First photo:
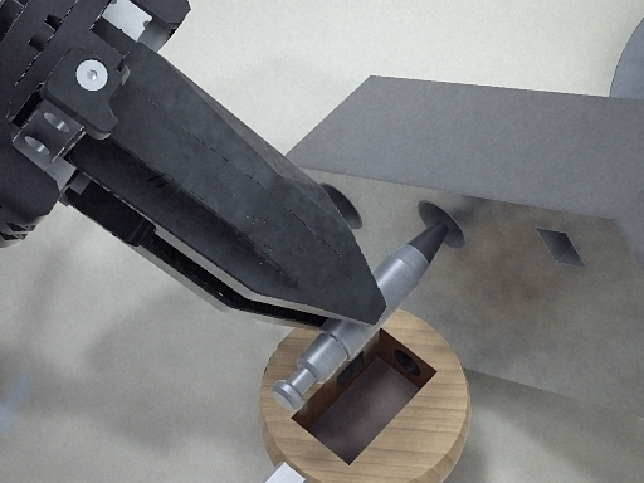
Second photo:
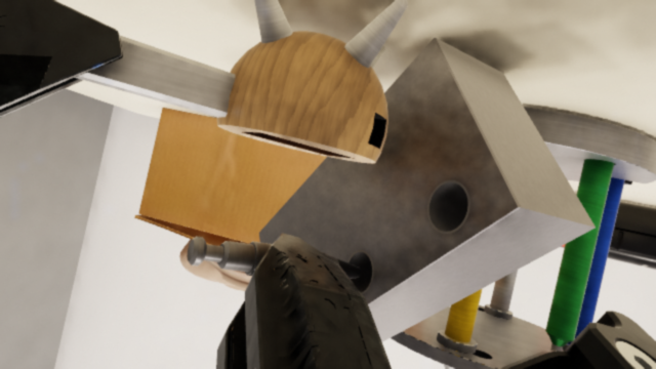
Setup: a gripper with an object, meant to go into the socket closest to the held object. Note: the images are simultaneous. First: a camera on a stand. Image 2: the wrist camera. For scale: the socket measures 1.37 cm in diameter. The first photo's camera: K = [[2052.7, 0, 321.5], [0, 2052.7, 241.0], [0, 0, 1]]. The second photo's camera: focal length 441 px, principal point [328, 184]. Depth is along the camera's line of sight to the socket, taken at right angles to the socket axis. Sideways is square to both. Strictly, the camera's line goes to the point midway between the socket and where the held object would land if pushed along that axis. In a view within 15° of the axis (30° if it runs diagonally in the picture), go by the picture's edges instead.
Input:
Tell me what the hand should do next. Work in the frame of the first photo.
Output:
Tilt the object's back end 2° toward the top of the picture, pivoting on its leading end. Then push it straight in.
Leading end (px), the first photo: [443, 226]
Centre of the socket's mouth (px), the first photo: [442, 225]
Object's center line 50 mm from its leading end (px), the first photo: [302, 379]
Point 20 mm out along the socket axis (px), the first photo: [384, 282]
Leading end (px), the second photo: [357, 272]
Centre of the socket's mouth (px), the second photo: [359, 272]
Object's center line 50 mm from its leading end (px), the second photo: [214, 253]
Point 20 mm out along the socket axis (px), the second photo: [308, 267]
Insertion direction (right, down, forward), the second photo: [0.82, 0.19, 0.53]
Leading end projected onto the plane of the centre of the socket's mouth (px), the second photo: [358, 272]
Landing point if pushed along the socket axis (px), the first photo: [443, 226]
